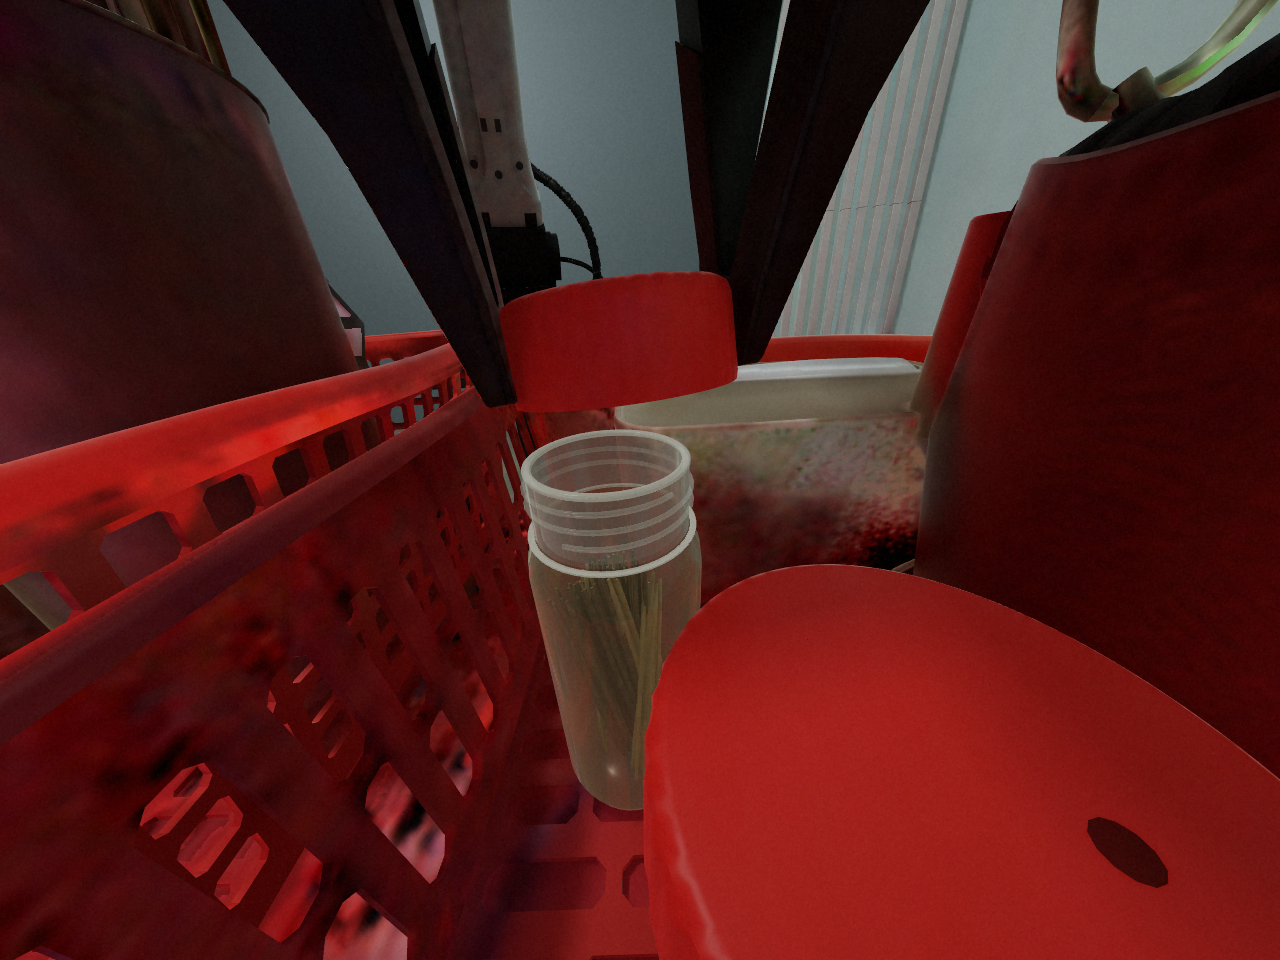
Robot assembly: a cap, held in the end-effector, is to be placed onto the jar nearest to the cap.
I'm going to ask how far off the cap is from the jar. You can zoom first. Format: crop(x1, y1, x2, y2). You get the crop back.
crop(420, 190, 810, 580)
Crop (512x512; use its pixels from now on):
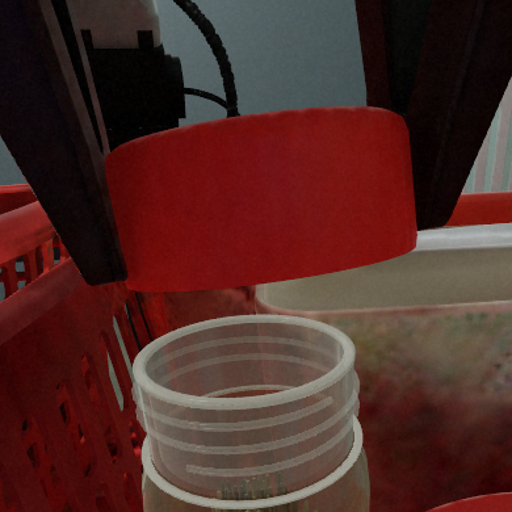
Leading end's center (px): (270, 261)
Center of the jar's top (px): (244, 348)
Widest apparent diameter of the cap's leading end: 295 px
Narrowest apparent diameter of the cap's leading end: 33 px
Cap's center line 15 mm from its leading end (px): (255, 153)
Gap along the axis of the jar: 12.7 mm
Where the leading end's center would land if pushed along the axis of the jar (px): (275, 340)
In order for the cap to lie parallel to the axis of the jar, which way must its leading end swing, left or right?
Left
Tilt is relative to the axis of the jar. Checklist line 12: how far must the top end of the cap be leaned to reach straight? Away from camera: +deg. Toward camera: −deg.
-7°
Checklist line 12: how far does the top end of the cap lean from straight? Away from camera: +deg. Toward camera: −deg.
7°
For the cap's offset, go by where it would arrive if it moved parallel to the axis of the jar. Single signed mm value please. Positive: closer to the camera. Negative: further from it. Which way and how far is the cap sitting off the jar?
-2.7
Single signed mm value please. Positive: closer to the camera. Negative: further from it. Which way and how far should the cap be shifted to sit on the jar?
2.7
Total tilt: 8°
